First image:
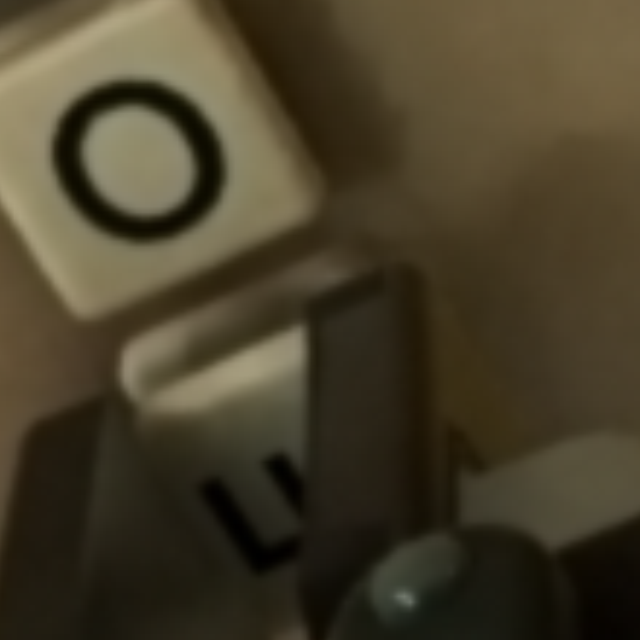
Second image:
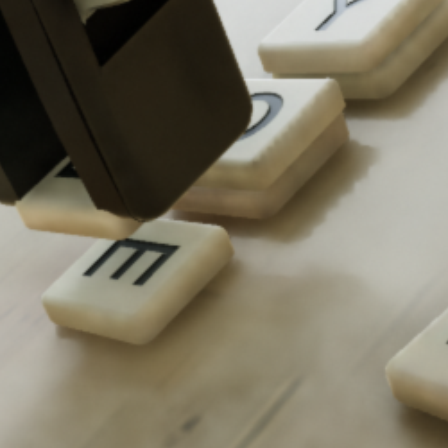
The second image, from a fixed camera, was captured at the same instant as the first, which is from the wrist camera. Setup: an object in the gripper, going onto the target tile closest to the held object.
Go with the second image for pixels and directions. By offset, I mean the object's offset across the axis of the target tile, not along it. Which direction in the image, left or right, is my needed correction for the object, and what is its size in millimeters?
Left, 3 mm

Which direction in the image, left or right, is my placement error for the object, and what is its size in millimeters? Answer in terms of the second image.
Right, 3 mm
